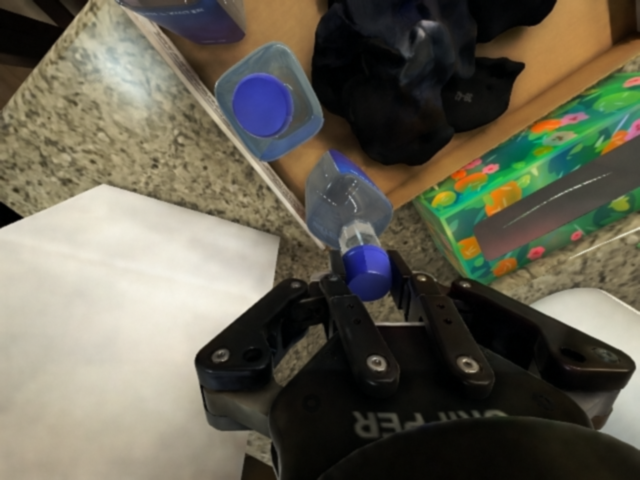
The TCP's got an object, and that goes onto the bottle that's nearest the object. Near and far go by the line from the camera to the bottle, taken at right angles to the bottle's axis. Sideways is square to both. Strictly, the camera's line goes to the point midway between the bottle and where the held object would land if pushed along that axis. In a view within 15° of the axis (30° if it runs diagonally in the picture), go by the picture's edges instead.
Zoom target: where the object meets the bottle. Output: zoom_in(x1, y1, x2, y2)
zoom_in(310, 210, 410, 310)
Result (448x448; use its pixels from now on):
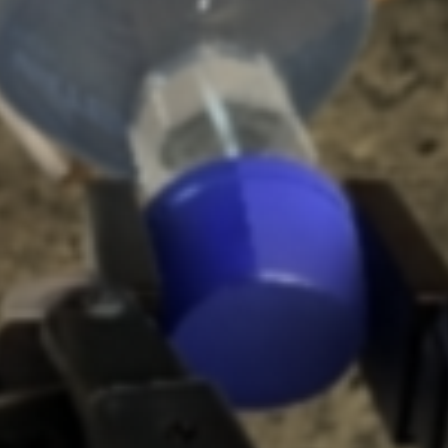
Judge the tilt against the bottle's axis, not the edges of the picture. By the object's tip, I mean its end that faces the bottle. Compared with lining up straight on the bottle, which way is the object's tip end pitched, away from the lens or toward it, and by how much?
Toward the lens, 8°
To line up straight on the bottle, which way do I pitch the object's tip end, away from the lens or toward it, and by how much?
Away from the lens, 8°
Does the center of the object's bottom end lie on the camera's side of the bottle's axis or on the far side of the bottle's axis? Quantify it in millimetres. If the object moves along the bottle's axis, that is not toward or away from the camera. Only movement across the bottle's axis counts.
7 mm to the far side
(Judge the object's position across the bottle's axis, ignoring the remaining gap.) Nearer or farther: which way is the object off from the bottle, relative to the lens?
Farther
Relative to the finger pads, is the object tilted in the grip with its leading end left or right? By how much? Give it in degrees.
0°
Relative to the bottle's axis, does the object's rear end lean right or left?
Left
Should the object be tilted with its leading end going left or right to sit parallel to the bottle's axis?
Left
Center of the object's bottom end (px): x=240, y=236
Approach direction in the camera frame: [-0.04, -0.47, 0.88]
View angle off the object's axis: 44°
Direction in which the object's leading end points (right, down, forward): [-0.01, -0.62, 0.79]
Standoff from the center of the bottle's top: 7 mm
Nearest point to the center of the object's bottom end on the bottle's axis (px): x=238, y=192
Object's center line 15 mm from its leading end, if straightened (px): x=262, y=298
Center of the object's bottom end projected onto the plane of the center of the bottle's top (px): x=232, y=212
